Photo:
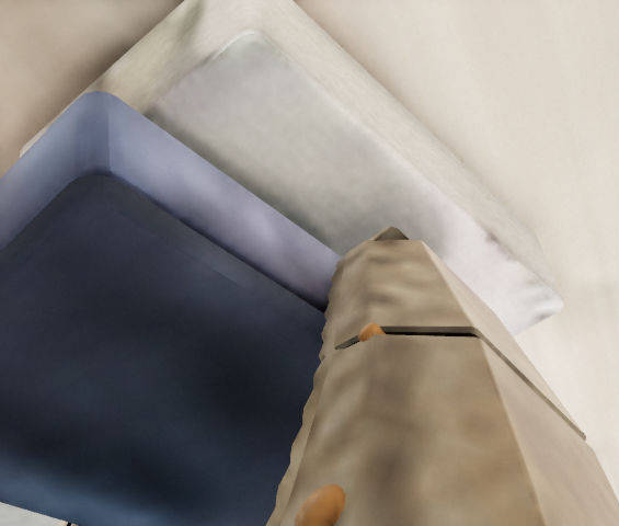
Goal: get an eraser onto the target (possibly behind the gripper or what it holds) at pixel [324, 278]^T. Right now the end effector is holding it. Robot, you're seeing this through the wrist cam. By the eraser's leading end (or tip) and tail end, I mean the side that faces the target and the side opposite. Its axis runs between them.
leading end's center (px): [260, 356]
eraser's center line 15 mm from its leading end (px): [272, 414]
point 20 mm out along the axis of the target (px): [338, 357]
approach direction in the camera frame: [-0.16, -0.75, 0.64]
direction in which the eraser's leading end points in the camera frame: [-0.23, -0.67, 0.71]
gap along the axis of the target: 10.8 mm
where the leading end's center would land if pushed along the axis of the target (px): [256, 314]

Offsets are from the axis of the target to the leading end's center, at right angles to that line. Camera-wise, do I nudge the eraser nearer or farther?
nearer

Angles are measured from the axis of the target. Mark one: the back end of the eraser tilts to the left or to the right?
right

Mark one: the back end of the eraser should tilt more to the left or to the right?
left

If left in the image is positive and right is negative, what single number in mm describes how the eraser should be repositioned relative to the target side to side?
-15.1 mm

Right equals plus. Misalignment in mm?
-15.1 mm

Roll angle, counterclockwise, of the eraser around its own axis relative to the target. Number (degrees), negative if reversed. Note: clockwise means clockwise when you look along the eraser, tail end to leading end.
1

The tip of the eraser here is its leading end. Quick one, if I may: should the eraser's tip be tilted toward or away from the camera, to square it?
Toward
